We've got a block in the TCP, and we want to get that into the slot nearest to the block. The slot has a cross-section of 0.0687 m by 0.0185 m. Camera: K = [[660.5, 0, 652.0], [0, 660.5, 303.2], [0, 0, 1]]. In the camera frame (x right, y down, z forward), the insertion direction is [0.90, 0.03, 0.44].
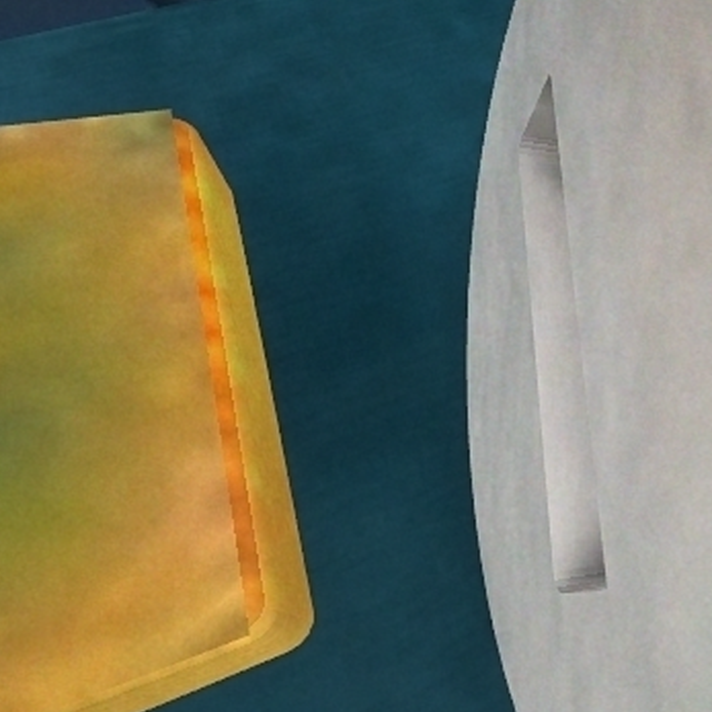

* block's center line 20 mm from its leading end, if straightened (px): [40, 350]
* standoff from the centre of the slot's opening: 35.1 mm
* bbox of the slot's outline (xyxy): [517, 71, 607, 594]

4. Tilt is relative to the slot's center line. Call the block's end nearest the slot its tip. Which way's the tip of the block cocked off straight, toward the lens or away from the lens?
Toward

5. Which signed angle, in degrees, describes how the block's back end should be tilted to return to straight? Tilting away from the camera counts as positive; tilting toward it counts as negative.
-4.1°
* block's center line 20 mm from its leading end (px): [52, 401]

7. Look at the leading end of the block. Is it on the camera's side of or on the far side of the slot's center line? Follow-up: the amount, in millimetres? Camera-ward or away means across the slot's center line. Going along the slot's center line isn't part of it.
far side, 7.0 mm
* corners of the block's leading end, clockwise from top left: [200, 114], [237, 191], [321, 635], [285, 616]
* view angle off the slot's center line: 72.4°
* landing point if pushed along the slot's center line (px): [537, 351]
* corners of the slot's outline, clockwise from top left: [550, 71], [607, 590], [555, 594], [517, 146]
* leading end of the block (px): [255, 350]
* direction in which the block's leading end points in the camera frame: [0.89, -0.25, 0.38]

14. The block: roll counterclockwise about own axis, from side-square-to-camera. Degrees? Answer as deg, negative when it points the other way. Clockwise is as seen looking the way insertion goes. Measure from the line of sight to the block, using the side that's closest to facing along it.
+31.7
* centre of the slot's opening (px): [552, 318]

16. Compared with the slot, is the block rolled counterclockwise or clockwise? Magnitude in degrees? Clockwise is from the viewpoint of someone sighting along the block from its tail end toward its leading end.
counterclockwise, 10.8°

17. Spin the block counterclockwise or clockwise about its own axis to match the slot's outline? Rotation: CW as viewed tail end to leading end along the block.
clockwise

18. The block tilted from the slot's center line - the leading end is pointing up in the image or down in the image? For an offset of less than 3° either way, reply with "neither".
up

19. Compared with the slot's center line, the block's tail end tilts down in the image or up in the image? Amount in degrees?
down, 16.2°
